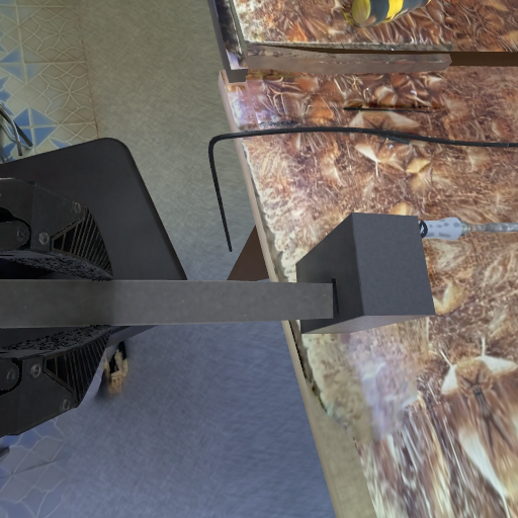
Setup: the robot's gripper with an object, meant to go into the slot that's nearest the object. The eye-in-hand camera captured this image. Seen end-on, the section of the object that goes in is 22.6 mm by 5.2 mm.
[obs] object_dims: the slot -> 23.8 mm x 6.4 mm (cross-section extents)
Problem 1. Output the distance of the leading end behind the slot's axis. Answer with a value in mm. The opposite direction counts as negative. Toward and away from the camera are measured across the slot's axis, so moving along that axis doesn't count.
-1
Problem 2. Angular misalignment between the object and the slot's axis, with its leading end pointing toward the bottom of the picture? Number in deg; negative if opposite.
0
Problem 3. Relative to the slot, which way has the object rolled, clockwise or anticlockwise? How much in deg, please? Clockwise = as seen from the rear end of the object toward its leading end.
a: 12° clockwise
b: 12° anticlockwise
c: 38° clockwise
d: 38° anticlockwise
a
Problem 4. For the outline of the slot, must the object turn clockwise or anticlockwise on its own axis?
Anticlockwise
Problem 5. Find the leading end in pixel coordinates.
[331, 300]
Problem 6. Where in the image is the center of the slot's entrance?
[335, 295]
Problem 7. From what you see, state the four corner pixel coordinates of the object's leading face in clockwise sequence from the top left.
[329, 283], [332, 283], [333, 318], [329, 317]
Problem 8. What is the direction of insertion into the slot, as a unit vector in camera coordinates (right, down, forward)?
[0.98, 0.02, 0.21]
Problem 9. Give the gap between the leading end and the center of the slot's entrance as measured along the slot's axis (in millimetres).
3 mm
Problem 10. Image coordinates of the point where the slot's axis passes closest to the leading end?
[330, 295]
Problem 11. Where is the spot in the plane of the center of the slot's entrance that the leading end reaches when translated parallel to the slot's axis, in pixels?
[335, 300]
